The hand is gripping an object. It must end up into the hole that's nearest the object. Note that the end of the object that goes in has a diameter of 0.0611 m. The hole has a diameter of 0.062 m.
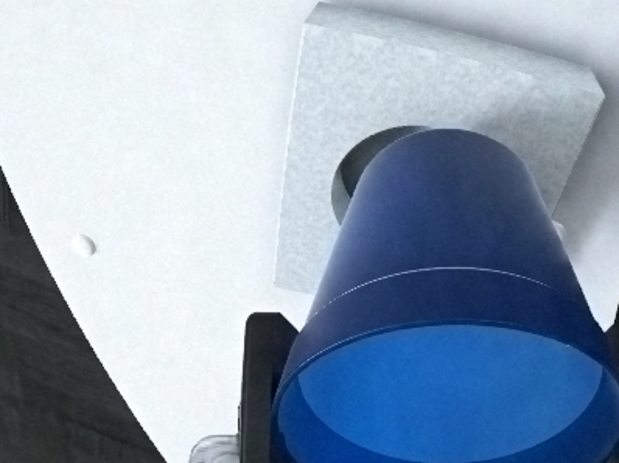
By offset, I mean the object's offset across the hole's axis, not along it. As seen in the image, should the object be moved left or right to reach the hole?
Left
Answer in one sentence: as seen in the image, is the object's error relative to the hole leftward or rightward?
Its error is rightward.
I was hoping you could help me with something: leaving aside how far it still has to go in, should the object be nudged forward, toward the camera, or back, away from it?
back
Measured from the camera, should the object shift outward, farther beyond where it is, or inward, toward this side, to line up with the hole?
Outward
